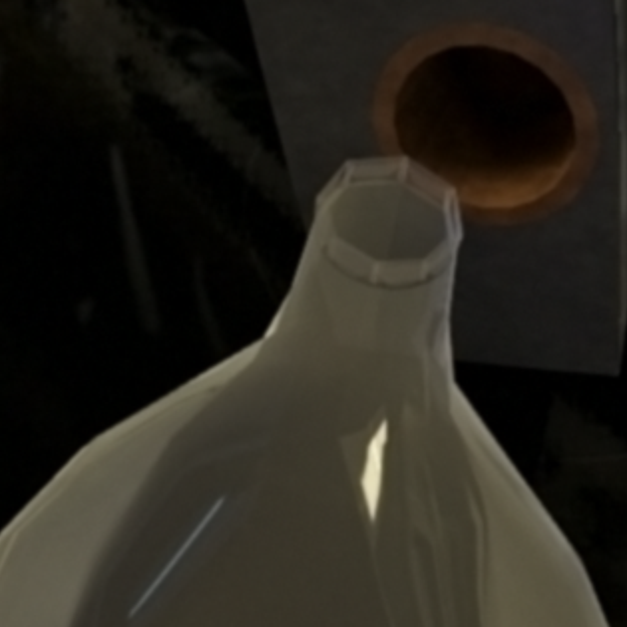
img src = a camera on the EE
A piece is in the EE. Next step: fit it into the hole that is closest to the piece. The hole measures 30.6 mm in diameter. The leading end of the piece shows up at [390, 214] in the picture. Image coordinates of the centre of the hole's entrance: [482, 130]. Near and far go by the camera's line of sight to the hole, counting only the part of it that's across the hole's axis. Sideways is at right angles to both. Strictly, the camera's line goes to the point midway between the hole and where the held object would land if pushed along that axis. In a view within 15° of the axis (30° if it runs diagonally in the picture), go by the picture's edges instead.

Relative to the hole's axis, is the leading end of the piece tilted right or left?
left
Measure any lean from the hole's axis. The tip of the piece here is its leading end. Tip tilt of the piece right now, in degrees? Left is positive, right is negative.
+11°
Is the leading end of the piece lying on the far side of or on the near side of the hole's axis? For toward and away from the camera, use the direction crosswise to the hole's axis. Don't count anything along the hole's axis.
far side
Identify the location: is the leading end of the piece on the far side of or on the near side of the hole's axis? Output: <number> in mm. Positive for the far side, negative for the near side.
19.5
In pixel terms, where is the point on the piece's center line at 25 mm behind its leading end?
[366, 319]
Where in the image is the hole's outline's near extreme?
[522, 56]
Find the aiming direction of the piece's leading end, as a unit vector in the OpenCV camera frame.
[0.12, -0.60, 0.79]
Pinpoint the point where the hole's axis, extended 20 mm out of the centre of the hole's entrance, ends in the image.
[451, 200]
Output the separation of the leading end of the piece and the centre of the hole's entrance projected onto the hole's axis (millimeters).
6.5
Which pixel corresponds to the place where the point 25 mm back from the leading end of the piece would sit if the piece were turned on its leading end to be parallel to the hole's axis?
[336, 311]
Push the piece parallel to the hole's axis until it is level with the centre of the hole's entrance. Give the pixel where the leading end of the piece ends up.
[401, 193]
